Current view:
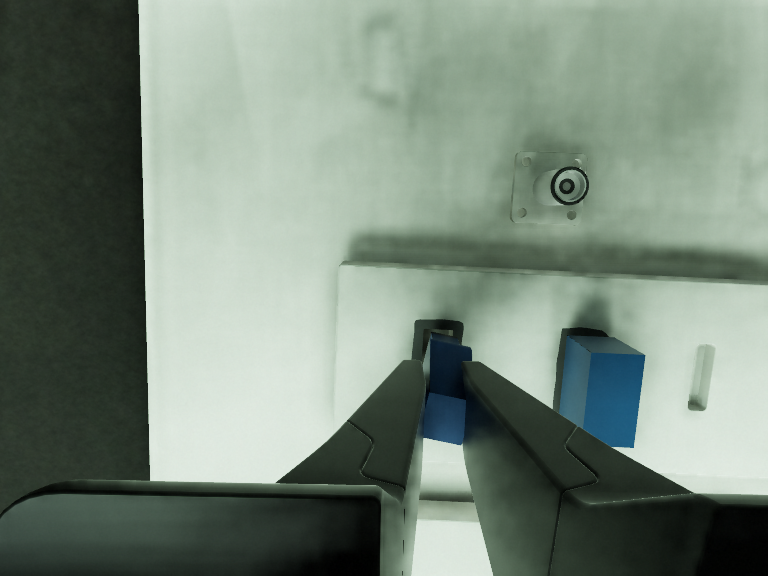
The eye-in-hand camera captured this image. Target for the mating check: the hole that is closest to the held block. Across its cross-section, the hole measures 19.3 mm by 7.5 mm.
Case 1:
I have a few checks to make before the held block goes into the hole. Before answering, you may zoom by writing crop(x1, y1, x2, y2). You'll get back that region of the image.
crop(340, 290, 490, 440)
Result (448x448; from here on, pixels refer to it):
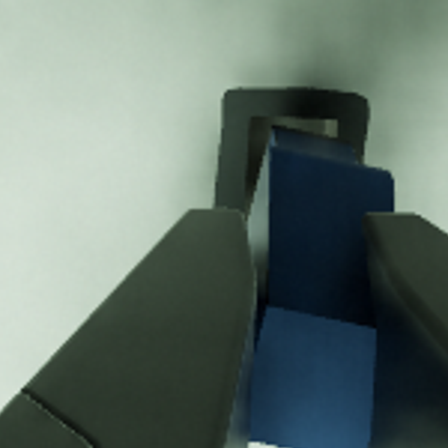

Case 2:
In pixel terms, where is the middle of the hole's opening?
[286, 230]

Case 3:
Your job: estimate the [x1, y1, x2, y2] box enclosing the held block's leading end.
[221, 123, 350, 342]

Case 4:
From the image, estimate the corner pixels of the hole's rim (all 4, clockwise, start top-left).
[248, 114], [340, 119], [323, 343], [234, 339]

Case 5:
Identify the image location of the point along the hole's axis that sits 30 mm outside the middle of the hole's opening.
[331, 375]

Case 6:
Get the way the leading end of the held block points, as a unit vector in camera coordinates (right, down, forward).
[0.02, -0.23, 0.97]

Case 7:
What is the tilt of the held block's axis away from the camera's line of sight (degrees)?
23°

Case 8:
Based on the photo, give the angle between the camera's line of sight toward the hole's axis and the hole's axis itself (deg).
18°

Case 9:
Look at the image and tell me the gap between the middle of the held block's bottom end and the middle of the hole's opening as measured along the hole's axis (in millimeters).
1.2 mm

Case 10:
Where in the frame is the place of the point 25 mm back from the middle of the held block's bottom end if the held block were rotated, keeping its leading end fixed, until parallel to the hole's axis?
[319, 353]

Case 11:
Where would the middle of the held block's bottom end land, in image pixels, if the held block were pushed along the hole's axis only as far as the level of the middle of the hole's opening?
[283, 230]

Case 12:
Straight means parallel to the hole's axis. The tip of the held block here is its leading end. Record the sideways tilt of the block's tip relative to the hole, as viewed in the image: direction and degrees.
Right, 2°

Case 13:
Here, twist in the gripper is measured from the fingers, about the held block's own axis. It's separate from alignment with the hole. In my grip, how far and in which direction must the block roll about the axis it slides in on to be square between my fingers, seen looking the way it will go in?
12° counterclockwise

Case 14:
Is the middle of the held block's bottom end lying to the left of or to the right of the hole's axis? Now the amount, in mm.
left, 0.3 mm

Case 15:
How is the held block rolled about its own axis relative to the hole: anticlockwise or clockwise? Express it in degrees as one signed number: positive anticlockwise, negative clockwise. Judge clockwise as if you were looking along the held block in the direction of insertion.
-9

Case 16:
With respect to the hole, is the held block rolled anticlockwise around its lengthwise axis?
no

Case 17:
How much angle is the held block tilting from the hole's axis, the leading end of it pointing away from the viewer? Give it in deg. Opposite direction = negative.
-4

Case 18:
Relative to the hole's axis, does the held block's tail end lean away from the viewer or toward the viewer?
away
